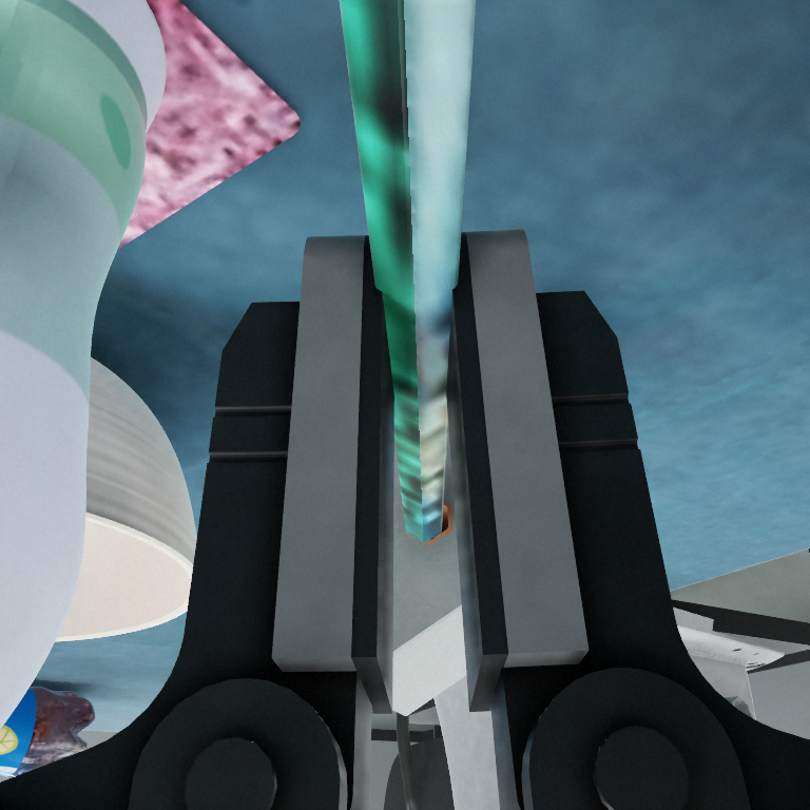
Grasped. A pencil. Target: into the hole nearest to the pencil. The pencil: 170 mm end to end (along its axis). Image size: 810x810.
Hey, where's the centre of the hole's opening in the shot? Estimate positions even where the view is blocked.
(428, 519)

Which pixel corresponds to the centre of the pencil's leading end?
(423, 523)

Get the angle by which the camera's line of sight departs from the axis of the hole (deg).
25

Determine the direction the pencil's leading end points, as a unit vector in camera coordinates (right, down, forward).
[0.03, 0.37, 0.93]

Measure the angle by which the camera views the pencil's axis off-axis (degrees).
13

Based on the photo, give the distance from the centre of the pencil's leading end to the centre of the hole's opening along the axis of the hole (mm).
3

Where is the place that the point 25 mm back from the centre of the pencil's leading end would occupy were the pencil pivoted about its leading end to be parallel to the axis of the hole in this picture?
(383, 471)

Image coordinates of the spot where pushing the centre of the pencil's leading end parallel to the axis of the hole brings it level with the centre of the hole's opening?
(428, 529)

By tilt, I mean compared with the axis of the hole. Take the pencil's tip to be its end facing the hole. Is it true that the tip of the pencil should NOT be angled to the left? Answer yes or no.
yes

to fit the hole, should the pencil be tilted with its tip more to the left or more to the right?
right

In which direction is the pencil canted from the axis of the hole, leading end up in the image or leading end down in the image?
Up

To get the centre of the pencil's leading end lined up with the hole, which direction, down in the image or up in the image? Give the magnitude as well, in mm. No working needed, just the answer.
2 mm up
